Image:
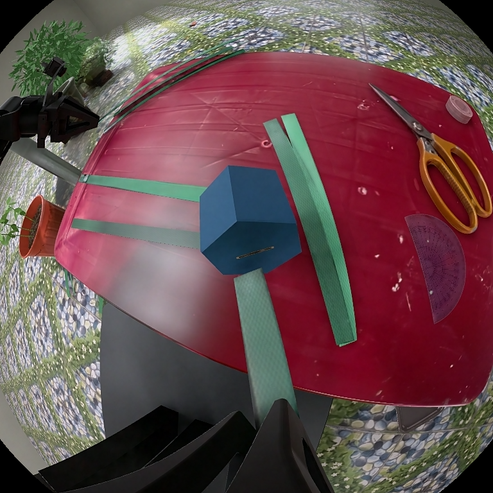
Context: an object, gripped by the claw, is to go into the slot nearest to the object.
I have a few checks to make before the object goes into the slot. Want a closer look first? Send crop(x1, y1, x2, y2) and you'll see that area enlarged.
crop(160, 210, 360, 410)
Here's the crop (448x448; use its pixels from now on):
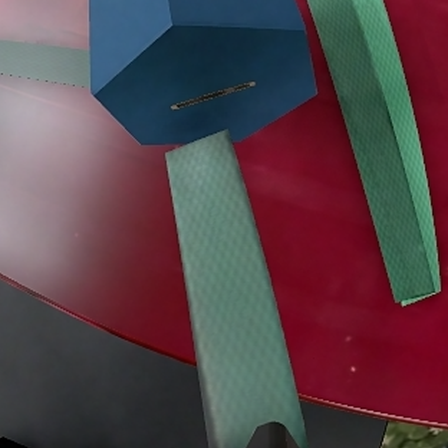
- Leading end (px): (196, 140)
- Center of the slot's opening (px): (212, 95)
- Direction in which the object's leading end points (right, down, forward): [-0.12, -0.65, 0.75]
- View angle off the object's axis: 48°
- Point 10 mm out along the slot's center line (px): (220, 134)
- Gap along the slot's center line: 5.8 mm
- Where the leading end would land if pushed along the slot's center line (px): (193, 119)
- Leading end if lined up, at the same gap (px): (216, 117)
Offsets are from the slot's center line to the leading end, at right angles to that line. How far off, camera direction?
8.9 mm too far from the camera.
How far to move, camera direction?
8.9 mm toward the camera.
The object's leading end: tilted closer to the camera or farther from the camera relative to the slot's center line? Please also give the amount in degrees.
15° farther
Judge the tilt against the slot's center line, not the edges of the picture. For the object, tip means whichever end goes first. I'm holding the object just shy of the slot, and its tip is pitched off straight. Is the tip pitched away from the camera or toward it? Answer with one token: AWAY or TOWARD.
AWAY
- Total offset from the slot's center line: 10.4 mm
